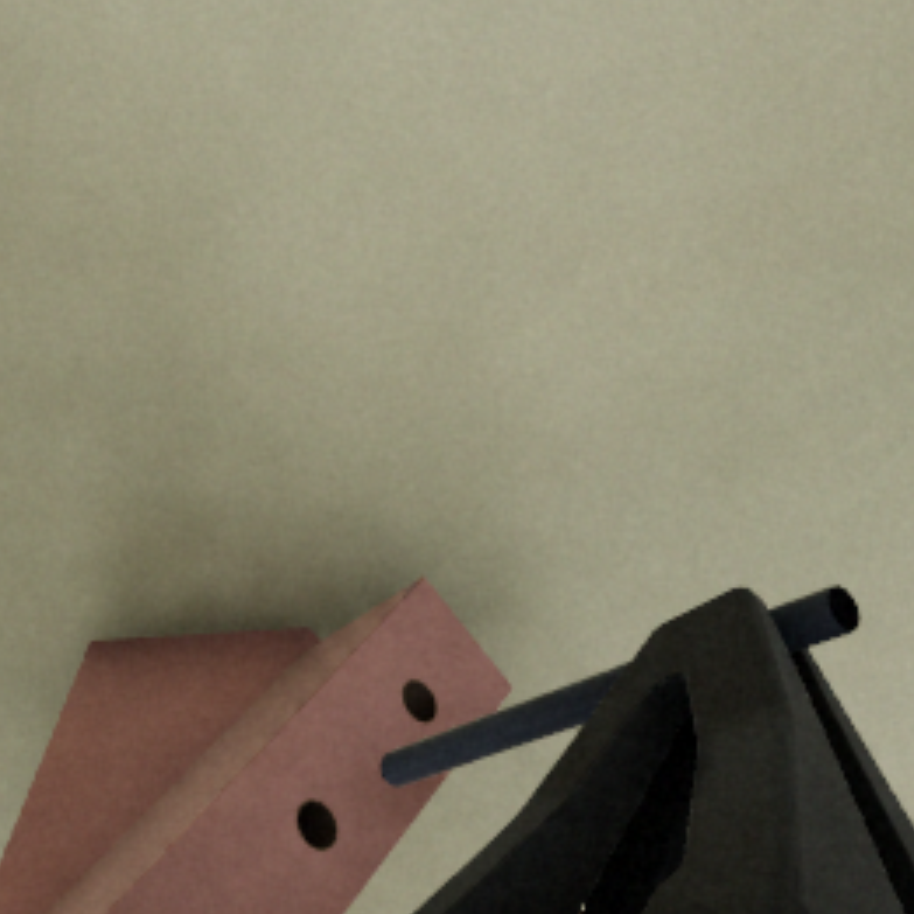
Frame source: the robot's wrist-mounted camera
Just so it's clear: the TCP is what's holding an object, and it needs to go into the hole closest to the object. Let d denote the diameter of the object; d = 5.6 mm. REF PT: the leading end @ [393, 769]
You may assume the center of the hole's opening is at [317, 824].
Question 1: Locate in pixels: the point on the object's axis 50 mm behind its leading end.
[631, 684]
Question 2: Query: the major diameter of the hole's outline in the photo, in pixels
49 px
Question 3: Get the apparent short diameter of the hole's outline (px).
35 px
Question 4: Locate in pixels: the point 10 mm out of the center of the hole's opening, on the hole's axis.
[354, 806]
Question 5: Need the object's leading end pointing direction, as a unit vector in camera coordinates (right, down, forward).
[-0.55, 0.37, 0.75]
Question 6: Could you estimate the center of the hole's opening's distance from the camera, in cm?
24.8 cm
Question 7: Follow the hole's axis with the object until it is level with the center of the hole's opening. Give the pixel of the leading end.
[296, 819]
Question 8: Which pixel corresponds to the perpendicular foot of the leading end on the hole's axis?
[415, 775]
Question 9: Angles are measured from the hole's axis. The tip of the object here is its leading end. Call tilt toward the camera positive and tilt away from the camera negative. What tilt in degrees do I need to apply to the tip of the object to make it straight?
+6°
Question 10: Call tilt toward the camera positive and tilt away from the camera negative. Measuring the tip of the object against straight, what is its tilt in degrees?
-6°
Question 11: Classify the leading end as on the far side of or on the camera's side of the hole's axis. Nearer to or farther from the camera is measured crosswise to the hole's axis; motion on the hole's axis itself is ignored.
Camera's side
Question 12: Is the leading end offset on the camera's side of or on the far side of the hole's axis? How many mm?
Camera's side, 4 mm
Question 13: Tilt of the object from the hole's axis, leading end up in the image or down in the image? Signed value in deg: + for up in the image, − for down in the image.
5
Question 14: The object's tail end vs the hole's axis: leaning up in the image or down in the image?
Down
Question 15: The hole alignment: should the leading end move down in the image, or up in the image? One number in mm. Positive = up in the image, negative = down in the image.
-2
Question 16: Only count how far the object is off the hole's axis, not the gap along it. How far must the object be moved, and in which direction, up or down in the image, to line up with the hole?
2 mm down
